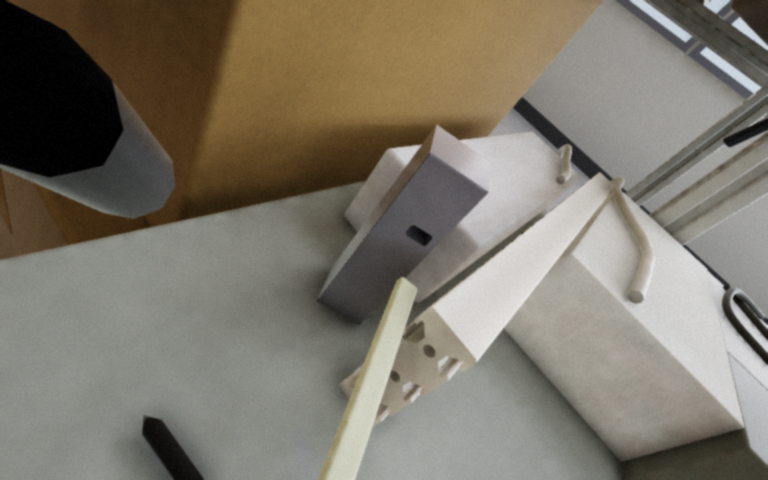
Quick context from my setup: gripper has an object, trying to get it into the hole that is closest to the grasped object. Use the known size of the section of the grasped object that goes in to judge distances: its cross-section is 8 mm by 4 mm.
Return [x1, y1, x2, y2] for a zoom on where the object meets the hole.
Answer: [330, 200, 480, 350]
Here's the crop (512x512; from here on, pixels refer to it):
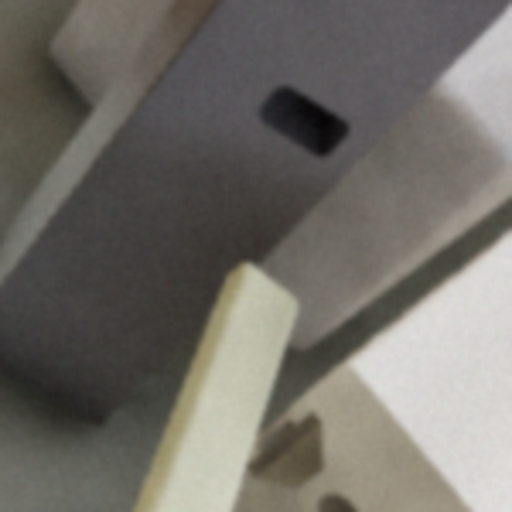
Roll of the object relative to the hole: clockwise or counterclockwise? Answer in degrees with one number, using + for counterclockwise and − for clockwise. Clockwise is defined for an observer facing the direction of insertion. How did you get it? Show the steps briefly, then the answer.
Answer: Across its leading end, its midline runs from [236, 264] to [292, 308]
Matched to the hole, that would run from [234, 266] to [294, 306]
So it's rolled about 7° clockwise
So: -7
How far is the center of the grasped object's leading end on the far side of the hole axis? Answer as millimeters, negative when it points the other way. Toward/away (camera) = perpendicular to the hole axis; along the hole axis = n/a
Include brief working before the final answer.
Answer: Leading end at [264, 286], hole at [303, 121]
Gap along the axis ≈ 21.4 mm
Pushed straight in, it lands at [290, 164]
Its miss has a component of 44.2 px farther from the camera
Scale that way ≈ 6.58 px/mm
Offset = 44.2 / 6.58 = 6.7 mm
So: +6.7
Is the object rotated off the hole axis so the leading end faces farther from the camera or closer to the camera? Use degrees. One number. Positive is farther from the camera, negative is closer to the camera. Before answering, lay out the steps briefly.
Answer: If it were straight, the object would be seen about 45° from end-on
It's seen about 48° from end-on
Its tail end leans 48 - 45 = 3° farther from the camera, so its leading end points closer to the camera
So: -3
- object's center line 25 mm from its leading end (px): [196, 474]
